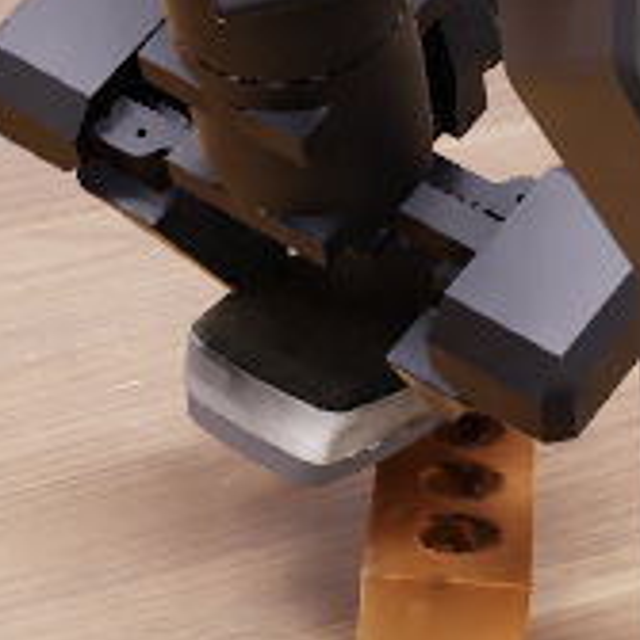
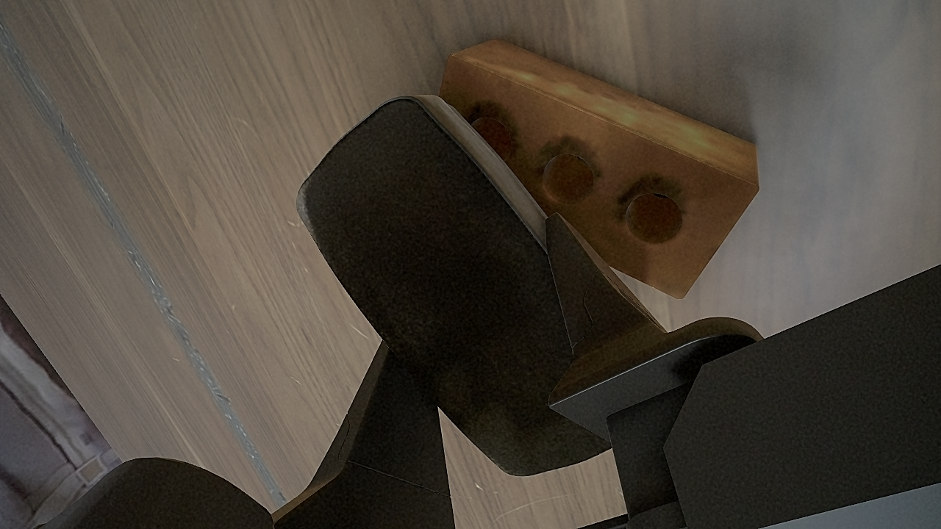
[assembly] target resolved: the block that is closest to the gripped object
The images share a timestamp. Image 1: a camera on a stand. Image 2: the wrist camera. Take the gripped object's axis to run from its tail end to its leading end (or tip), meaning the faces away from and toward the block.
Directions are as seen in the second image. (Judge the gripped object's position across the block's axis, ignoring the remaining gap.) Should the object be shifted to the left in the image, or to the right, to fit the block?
It should be shifted to the right.

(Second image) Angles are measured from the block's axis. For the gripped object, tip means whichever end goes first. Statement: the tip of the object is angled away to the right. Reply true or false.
false

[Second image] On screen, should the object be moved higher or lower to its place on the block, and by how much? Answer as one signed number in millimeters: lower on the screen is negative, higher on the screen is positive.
+26 mm

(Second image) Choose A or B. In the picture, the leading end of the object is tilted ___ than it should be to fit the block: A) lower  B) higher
A

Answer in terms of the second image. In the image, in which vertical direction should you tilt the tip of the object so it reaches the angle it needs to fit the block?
Up

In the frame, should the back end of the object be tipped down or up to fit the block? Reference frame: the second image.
down
